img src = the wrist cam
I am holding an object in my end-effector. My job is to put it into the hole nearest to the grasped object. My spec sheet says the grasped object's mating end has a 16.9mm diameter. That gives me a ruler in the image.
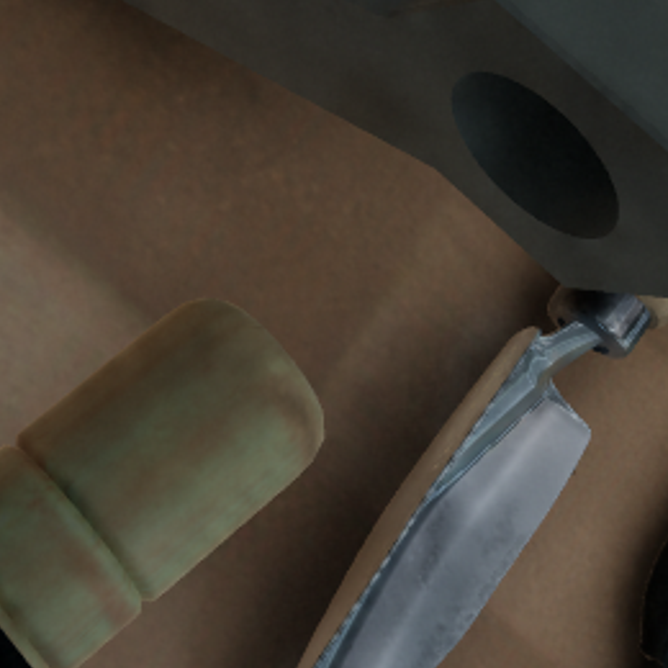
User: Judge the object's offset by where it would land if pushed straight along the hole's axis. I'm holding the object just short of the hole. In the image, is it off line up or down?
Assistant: up
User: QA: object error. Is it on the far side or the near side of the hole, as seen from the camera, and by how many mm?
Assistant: Far side, 3 mm
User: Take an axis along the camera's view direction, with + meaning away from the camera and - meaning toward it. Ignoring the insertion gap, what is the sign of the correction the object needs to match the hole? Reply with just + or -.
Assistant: -
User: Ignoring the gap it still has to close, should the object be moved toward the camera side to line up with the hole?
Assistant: Yes
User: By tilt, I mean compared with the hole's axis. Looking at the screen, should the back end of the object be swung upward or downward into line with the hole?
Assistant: downward
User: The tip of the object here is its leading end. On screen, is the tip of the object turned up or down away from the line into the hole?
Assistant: down
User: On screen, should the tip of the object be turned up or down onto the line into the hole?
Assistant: up
